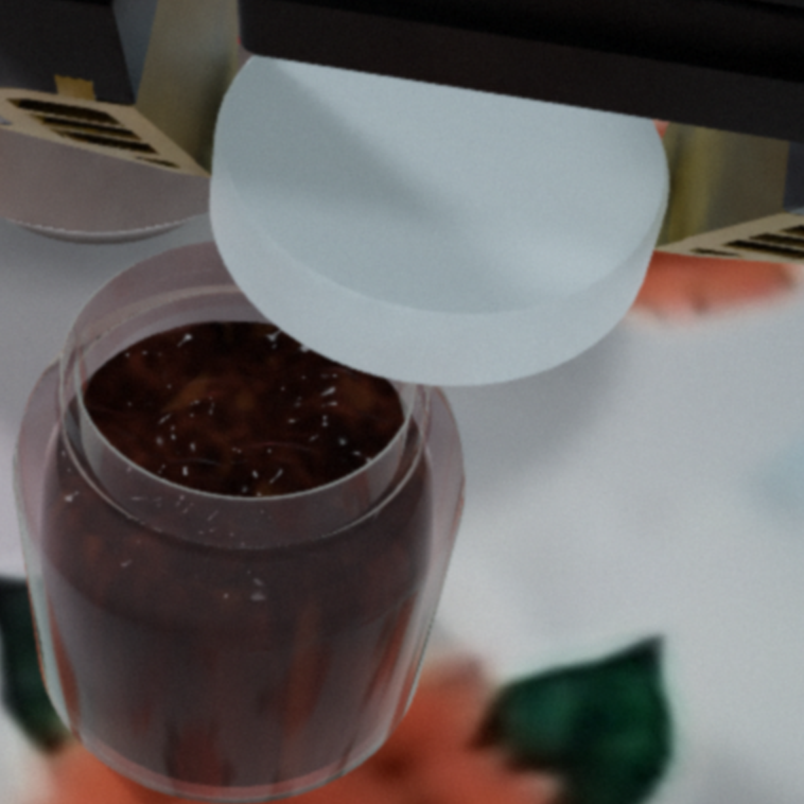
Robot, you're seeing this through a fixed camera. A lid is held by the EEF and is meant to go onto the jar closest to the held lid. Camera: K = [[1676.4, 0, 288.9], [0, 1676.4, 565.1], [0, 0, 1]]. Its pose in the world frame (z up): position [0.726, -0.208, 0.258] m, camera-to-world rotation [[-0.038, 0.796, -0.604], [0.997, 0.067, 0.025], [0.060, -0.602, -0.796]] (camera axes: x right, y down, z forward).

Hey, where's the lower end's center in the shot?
x=431, y=209

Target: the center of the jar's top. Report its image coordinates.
x=246, y=361

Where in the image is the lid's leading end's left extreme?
x=211, y=182

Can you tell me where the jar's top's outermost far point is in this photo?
x=266, y=235

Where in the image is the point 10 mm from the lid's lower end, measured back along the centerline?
x=442, y=152

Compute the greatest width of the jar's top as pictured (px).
373 px

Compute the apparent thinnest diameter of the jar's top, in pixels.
268 px

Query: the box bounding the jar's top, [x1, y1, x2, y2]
[62, 236, 432, 505]

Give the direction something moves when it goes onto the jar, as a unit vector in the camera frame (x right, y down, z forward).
[-0.06, 0.60, 0.80]

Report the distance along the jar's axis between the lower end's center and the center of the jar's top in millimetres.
25 mm

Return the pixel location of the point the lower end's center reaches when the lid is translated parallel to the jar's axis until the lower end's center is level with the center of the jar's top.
x=408, y=349

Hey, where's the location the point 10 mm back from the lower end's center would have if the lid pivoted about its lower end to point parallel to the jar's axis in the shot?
x=441, y=147

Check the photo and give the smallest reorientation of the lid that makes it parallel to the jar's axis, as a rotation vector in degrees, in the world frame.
[1, -5, 0]

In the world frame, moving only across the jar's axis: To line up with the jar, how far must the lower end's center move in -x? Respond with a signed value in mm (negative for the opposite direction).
-5

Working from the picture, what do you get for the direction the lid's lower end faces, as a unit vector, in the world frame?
[-0.09, -0.01, -1.00]

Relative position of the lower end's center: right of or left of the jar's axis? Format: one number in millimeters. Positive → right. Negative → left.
+22

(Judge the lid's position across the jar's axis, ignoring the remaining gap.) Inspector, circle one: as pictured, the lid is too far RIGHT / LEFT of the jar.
Right

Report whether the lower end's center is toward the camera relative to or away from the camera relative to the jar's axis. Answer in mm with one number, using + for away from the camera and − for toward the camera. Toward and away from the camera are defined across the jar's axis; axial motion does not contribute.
+6

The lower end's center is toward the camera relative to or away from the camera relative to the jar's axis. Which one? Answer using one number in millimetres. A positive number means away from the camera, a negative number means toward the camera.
+6

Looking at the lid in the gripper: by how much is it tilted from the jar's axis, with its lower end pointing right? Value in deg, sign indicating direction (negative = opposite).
-1

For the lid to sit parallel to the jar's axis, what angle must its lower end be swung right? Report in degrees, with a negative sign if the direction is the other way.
+1

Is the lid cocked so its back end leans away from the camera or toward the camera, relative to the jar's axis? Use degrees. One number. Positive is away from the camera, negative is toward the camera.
-5

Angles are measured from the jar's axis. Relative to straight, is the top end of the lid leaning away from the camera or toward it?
It leans 5 degrees toward the camera.
